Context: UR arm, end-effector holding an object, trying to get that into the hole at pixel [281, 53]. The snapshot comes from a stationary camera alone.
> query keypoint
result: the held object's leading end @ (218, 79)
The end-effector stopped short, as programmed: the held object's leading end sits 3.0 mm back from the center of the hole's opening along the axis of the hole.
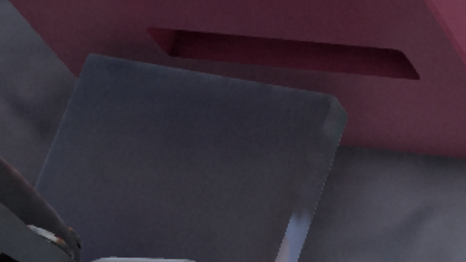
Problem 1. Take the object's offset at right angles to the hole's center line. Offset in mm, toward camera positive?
-9.9 mm

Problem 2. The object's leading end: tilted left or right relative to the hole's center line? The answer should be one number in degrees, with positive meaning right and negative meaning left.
0

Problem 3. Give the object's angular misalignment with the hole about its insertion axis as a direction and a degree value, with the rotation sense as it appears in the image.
clockwise 5 deg

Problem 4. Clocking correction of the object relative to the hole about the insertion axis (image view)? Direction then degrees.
CCW 5 deg

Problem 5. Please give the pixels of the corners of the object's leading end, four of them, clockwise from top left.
(87, 49), (337, 86), (351, 110), (105, 72)

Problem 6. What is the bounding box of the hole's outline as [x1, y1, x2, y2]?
[143, 26, 422, 80]

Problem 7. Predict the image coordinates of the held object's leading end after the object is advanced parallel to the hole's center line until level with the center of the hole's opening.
(225, 62)
